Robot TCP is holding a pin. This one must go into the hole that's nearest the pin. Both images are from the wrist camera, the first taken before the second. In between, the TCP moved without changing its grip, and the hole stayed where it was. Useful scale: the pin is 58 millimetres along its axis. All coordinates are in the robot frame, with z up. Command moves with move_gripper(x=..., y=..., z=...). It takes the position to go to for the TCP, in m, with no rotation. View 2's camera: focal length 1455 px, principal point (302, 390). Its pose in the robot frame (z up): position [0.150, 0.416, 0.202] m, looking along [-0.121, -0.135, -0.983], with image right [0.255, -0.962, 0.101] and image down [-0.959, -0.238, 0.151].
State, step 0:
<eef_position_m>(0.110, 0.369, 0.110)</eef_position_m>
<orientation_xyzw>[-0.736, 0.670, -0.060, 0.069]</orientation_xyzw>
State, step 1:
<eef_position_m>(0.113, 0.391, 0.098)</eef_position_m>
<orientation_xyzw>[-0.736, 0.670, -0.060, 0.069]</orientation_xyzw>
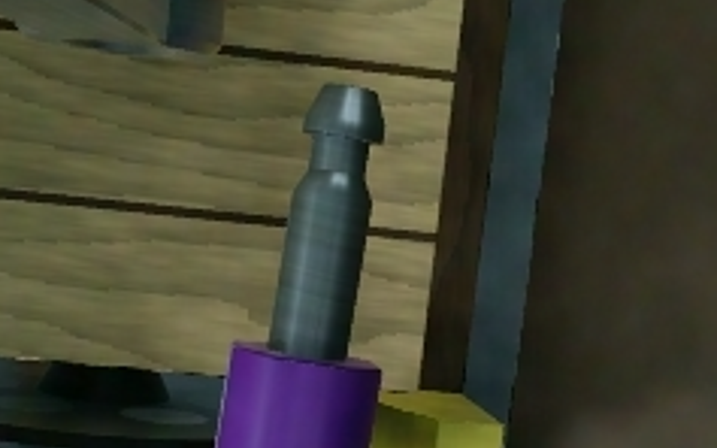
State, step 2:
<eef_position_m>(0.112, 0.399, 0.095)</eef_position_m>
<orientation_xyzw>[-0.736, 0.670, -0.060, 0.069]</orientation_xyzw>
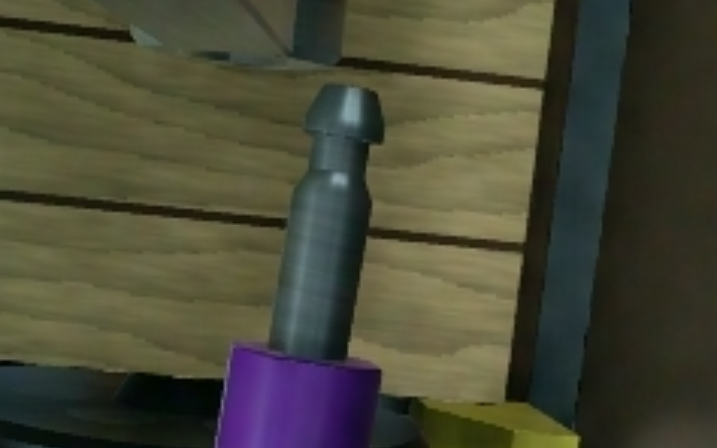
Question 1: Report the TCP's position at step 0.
(0.110, 0.369, 0.110)
